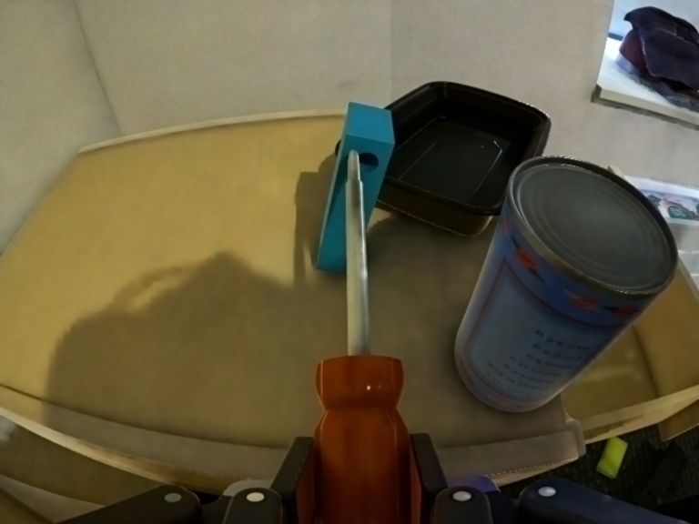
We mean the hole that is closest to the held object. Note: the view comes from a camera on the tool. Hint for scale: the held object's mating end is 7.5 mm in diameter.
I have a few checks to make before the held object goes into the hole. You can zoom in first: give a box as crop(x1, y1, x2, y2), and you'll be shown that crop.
crop(290, 100, 410, 220)
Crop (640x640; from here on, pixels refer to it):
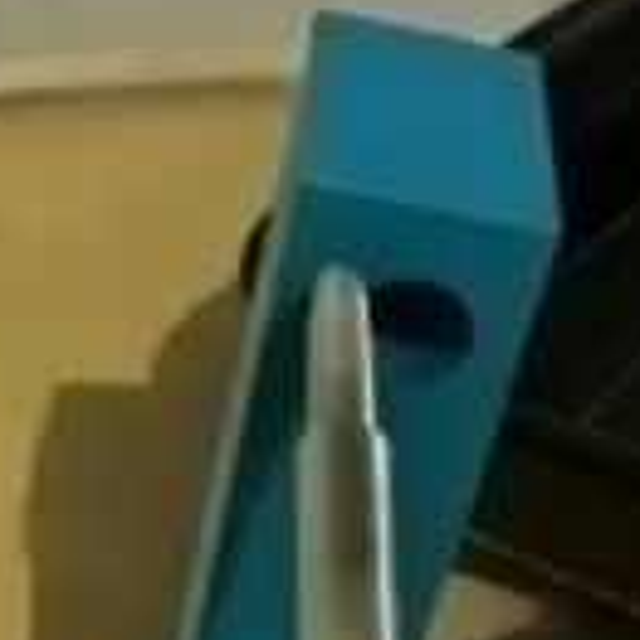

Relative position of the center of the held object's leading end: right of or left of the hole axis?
left

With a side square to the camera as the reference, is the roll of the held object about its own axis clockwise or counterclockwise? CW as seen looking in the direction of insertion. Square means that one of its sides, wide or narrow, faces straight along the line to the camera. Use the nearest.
clockwise

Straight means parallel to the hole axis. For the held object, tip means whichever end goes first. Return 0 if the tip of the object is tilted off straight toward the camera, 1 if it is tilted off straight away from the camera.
0

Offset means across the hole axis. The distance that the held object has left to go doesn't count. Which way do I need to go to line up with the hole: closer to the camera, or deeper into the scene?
Deeper into the scene.

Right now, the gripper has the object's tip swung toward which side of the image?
Left

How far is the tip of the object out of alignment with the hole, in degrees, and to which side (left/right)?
3 degrees, left

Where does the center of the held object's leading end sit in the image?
(336, 266)

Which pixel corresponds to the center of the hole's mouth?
(410, 333)

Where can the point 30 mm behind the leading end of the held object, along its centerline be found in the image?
(345, 523)

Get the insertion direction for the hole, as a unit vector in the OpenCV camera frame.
[0.04, -0.75, 0.66]

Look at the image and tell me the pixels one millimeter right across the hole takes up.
10.8

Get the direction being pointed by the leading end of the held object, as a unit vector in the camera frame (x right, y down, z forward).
[-0.02, -0.87, 0.49]

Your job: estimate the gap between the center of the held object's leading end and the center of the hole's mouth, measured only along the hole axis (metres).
0.004 m

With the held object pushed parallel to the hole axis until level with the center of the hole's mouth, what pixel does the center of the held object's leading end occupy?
(337, 245)

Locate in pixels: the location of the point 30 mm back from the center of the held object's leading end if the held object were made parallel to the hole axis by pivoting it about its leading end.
(322, 465)
